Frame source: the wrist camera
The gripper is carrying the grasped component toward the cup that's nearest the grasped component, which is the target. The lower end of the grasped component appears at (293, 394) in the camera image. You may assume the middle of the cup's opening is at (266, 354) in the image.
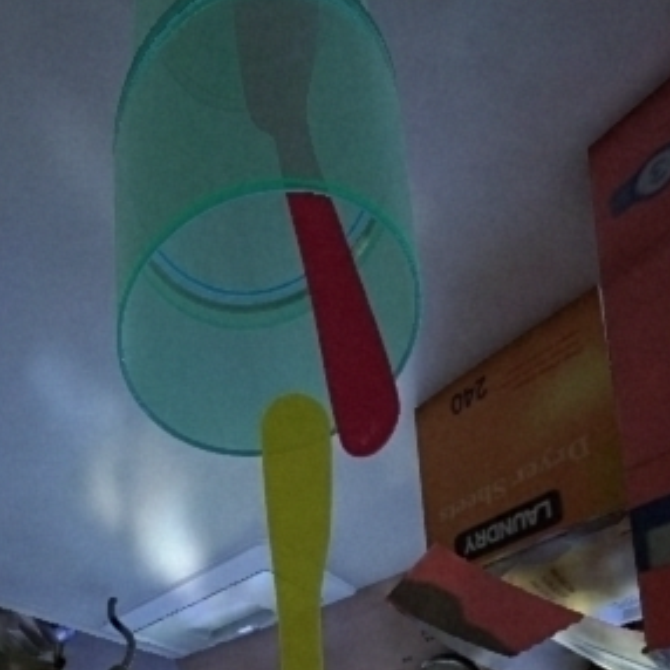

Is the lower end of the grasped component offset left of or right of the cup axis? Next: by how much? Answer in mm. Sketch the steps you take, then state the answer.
Leading end at (293, 394), cup at (266, 354)
Gap along the axis ≈ 0.3 mm
Pushed straight in, it lands at (293, 393)
Its miss has a component of 24.9 px right
Scale that way ≈ 3.39 px/mm
Offset = 24.9 / 3.39 = 7.3 mm
Answer: 7.3 mm right

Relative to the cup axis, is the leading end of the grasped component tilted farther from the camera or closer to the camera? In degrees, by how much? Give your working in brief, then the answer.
If it were straight, the grasped component would be seen about 49° from end-on
It's seen about 54° from end-on
Its tail end leans 54 - 49 = 5° farther from the camera, so its leading end points closer to the camera
Answer: 5° closer

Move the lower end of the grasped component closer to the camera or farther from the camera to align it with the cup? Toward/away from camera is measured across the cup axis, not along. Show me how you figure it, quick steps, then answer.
Leading end at (293, 394), cup at (266, 354)
Gap along the axis ≈ 0.3 mm
Pushed straight in, it lands at (293, 393)
Its miss has a component of 43.3 px farther from the camera
Scale that way ≈ 2.74 px/mm
Offset = 43.3 / 2.74 = 15.8 mm
Answer: closer
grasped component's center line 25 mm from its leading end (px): (297, 472)
